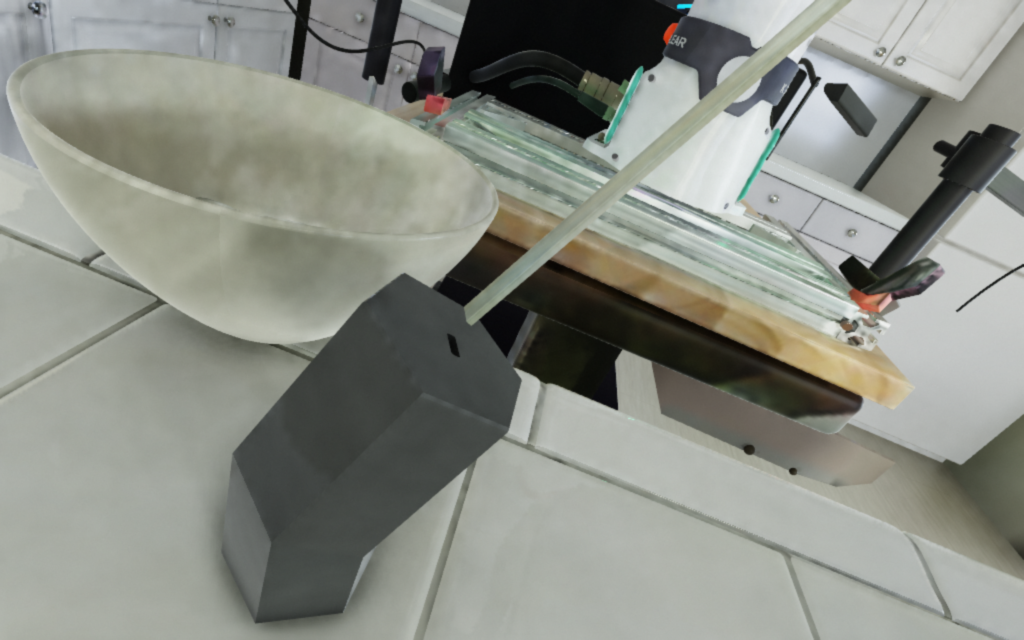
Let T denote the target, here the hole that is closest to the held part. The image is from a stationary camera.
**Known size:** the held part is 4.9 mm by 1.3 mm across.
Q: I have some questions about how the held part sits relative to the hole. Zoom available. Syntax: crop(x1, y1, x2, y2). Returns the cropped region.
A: crop(350, 160, 560, 370)
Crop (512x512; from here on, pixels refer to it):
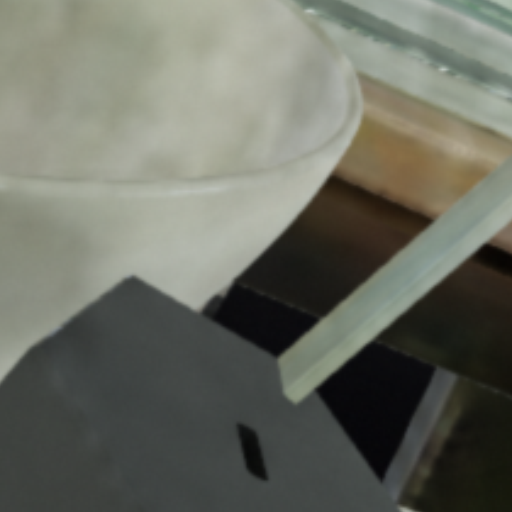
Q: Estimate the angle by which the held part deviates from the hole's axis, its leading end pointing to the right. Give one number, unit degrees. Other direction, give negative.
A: -4.4
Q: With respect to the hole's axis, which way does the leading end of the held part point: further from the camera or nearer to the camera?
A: nearer
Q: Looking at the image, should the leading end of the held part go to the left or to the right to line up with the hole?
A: right
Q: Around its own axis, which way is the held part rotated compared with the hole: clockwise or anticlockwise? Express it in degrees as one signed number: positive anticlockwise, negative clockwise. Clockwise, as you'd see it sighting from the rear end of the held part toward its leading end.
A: -7.9
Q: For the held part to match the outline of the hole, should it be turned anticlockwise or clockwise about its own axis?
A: anticlockwise
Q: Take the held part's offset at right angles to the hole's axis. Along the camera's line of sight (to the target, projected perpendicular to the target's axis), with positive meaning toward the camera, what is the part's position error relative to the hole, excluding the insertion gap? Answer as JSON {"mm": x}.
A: {"mm": 1.6}
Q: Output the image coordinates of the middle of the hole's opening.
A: (252, 451)
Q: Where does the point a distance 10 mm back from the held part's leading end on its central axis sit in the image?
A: (394, 287)
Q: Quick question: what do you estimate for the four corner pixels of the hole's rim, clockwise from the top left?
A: (235, 420), (256, 431), (268, 482), (247, 472)
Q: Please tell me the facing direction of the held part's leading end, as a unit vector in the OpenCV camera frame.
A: [-0.74, 0.62, 0.26]
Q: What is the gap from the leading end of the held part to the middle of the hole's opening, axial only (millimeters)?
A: 6.5
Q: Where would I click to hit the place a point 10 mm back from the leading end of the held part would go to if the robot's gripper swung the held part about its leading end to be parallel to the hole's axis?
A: (384, 281)
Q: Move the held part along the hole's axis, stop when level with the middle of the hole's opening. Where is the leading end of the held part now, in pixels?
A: (227, 441)
